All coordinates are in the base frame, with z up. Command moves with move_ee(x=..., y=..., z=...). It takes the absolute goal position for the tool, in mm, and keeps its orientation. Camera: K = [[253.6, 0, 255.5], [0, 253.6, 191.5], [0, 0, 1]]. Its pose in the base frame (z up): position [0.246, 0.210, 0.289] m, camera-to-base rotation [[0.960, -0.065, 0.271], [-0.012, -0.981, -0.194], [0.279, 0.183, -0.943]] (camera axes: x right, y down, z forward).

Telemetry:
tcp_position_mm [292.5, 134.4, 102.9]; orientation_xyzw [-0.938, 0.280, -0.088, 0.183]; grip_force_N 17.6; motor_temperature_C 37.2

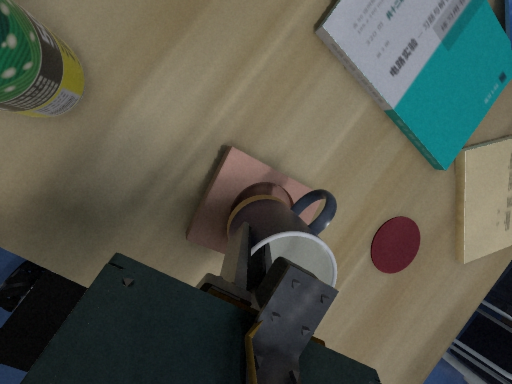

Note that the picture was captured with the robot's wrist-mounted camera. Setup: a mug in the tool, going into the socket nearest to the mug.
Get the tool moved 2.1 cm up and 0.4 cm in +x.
move_ee(x=296.5, y=134.4, z=123.9)
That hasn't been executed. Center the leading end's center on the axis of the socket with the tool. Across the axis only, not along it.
move_ee(x=296.9, y=145.8, z=102.9)
